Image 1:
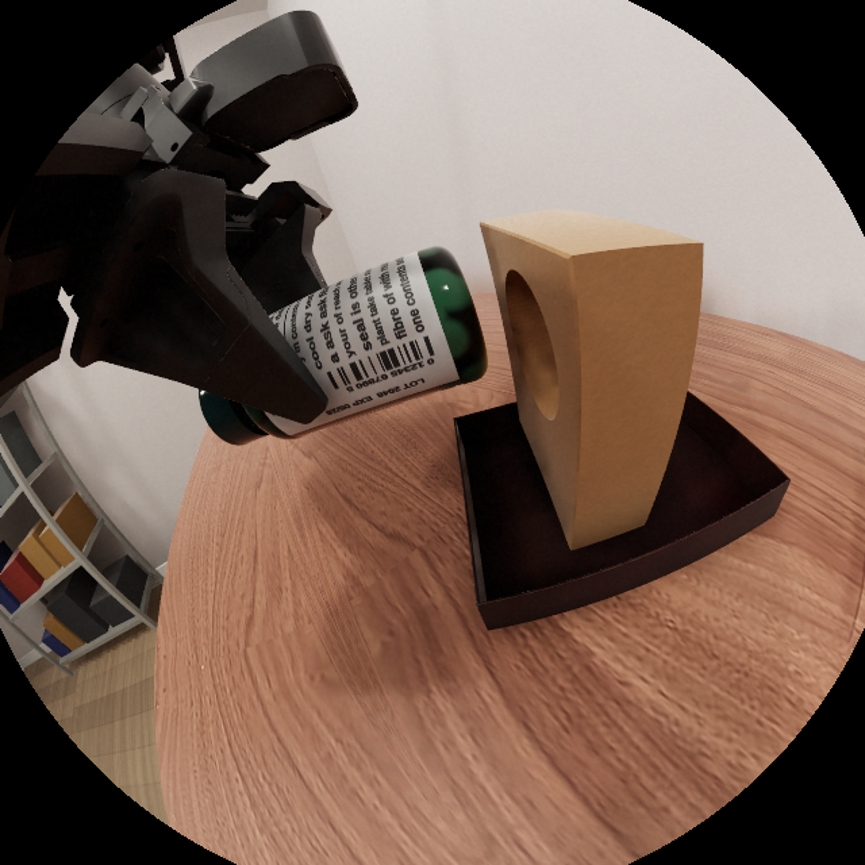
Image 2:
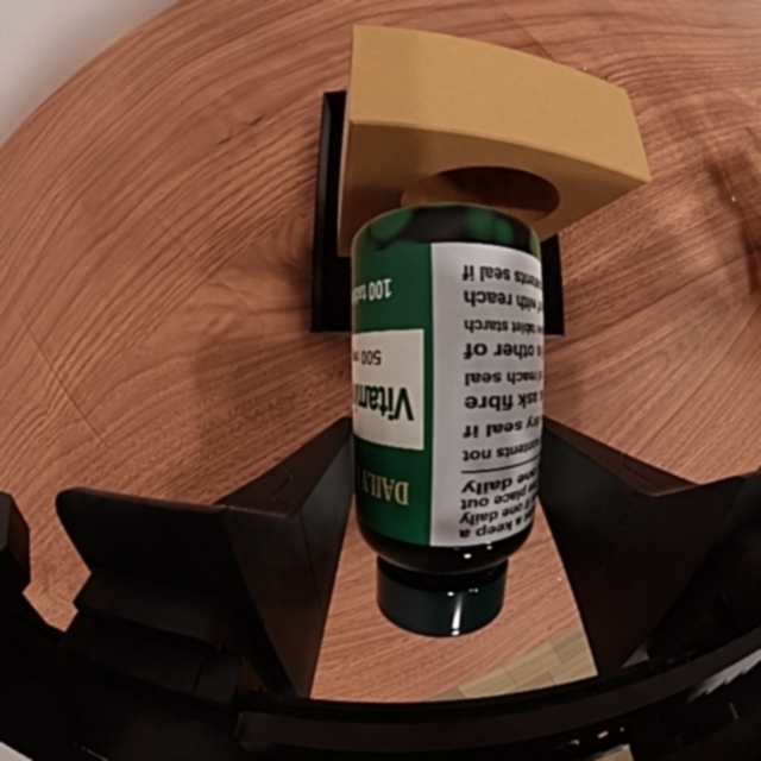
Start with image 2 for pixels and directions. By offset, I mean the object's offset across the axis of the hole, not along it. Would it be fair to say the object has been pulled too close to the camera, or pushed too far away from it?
pulled
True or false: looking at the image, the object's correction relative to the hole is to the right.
True
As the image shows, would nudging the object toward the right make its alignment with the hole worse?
No
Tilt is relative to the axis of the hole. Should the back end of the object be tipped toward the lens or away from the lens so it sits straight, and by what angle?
Toward the lens, 2°
